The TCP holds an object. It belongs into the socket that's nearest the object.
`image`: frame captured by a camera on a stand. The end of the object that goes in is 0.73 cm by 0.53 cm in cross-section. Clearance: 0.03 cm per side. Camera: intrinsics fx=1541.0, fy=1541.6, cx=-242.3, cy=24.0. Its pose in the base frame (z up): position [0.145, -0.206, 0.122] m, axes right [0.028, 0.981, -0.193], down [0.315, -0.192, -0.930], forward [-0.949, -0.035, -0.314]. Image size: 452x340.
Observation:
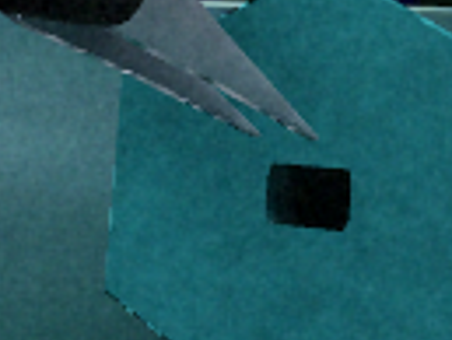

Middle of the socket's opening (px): [307, 196]
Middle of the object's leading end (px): [284, 135]
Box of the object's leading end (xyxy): [250, 129, 318, 142]
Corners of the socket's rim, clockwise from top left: [268, 162], [352, 169], [348, 232], [264, 223]
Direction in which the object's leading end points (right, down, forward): [0.58, 0.30, 0.75]
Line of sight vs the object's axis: 23.1°
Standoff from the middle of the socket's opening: 12.5 mm
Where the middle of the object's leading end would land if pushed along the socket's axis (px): [322, 146]
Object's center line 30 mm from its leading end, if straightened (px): [163, 102]
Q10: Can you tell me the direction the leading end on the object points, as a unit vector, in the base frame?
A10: [-0.60, 0.49, -0.63]
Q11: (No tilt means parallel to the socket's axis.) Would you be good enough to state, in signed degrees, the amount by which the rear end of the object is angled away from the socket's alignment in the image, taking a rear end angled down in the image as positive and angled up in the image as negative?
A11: -9.2°
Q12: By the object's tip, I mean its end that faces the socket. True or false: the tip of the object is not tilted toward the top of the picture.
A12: True
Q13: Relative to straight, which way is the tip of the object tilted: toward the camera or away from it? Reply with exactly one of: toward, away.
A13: toward
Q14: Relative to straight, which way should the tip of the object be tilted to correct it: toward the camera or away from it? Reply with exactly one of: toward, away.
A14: away
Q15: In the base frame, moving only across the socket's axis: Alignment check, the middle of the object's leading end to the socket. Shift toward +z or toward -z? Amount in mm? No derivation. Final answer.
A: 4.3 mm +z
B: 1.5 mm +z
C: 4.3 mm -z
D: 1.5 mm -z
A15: C
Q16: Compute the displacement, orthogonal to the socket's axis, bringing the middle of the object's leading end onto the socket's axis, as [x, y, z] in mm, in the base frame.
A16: [1.3, -2.3, -4.3]
